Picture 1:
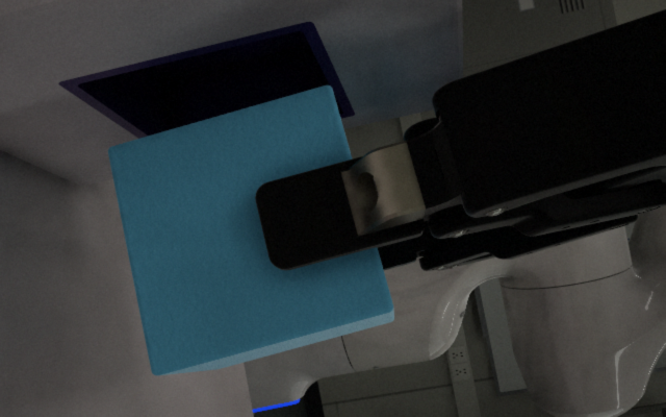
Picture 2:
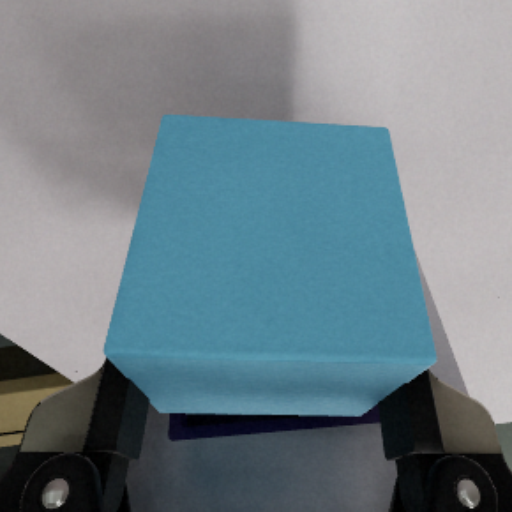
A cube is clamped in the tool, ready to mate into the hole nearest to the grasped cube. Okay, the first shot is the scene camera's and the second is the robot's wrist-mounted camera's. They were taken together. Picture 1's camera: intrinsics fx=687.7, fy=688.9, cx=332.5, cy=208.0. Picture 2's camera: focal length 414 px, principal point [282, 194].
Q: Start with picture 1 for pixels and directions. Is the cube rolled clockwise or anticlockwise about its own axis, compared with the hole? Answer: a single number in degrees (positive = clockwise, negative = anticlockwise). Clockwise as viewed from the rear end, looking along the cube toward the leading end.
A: 5
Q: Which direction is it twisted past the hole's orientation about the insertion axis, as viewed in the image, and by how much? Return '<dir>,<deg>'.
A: clockwise,5
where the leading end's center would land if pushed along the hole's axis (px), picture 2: [261, 331]
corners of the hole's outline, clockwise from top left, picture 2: [189, 255], [337, 252], [373, 411], [180, 427]
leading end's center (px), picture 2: [264, 313]
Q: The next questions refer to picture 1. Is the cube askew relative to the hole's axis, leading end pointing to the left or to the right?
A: left
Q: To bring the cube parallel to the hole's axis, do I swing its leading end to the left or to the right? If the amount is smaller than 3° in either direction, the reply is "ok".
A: right
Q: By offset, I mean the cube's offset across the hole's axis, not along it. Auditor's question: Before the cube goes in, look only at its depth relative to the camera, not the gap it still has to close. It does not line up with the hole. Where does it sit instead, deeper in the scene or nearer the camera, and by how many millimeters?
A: Deeper in the scene, 3 mm
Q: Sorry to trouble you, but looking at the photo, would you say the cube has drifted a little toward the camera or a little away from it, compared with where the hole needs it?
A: away
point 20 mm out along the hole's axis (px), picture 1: [234, 164]
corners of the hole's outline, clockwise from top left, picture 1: [75, 84], [302, 30], [344, 114], [171, 152]
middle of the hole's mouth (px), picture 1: [226, 101]
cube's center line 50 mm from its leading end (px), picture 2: [273, 238]
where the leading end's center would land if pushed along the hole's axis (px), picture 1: [236, 104]
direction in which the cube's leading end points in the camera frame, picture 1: [-0.26, -0.94, 0.22]
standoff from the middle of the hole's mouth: 14 mm
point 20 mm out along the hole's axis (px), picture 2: [277, 299]
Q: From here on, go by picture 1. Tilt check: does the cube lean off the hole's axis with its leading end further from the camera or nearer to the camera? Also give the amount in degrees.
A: nearer, 1°
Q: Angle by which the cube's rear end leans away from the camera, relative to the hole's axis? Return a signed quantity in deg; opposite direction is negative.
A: 1
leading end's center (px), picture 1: [242, 147]
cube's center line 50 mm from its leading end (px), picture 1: [282, 310]
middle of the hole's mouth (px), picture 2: [271, 325]
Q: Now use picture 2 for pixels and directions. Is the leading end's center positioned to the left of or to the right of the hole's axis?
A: left
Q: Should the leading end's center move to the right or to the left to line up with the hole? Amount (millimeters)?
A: right, 3 mm
